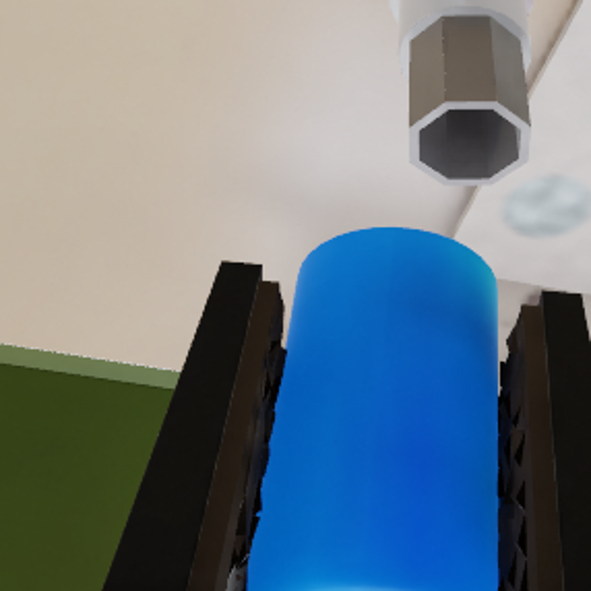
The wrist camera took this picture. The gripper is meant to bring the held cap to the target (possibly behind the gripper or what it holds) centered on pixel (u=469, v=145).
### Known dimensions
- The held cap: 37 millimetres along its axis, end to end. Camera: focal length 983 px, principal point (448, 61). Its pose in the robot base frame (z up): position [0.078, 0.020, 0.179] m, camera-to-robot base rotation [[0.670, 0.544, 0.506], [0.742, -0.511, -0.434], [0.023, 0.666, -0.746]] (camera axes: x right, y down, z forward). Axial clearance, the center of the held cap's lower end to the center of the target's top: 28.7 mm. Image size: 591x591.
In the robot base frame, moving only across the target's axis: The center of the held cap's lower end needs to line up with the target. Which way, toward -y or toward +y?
+y
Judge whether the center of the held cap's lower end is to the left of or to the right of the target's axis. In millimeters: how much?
Left, 10 mm
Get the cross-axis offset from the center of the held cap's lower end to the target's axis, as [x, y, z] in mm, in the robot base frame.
[11.1, 3.2, 0.0]
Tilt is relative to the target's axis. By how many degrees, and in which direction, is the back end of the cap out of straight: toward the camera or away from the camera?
2°, away from the camera
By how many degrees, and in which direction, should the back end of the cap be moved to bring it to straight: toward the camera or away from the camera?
2°, toward the camera
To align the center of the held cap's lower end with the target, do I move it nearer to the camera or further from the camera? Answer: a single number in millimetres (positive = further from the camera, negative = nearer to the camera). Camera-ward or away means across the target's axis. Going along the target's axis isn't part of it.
+6
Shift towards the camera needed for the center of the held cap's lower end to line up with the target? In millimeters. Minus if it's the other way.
-6
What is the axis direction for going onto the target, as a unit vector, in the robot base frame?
[0.00, 0.00, -1.00]
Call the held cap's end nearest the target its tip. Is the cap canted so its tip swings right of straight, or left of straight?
Right
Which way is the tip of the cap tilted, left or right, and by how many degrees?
Right, 3 degrees
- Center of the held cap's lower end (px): (397, 285)
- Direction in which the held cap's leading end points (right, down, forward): [0.03, -0.69, 0.72]
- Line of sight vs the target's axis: 47°
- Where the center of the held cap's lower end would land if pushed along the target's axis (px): (401, 116)
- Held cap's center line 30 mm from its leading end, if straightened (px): (393, 543)
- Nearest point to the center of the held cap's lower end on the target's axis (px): (478, 313)
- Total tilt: 4°
